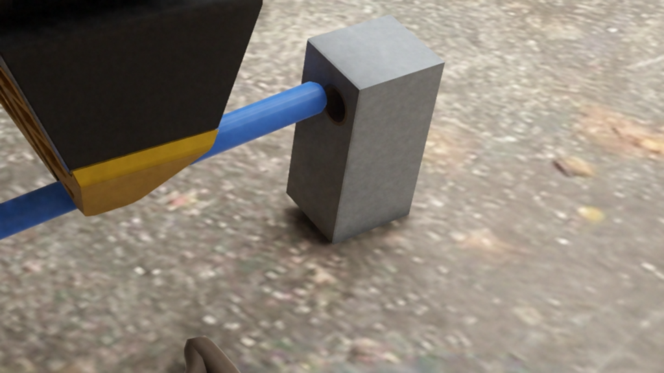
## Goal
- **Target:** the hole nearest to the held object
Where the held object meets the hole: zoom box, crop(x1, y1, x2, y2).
crop(210, 20, 370, 180)
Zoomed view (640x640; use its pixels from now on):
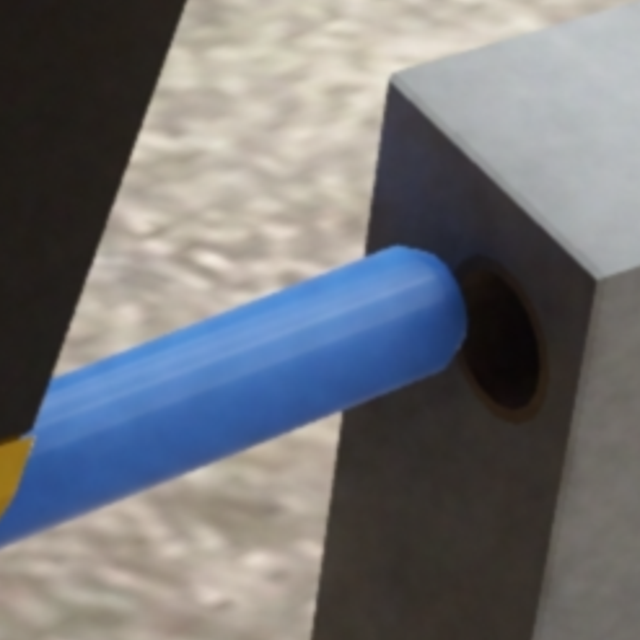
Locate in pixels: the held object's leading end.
(438, 300)
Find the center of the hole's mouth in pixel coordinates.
(497, 339)
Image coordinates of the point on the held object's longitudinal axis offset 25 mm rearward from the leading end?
(126, 424)
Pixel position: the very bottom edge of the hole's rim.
(519, 409)
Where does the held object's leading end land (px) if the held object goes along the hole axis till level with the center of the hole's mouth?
(466, 290)
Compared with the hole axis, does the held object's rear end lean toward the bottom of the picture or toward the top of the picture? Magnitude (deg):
Down, 3 degrees
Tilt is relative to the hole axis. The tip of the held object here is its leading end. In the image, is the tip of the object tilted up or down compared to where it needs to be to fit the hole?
up
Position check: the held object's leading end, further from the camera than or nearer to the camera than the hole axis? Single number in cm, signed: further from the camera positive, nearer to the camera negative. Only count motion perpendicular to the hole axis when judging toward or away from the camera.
0.19
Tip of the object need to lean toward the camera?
No
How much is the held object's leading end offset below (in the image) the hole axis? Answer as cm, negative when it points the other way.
-0.38
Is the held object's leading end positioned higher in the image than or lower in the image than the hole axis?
Higher
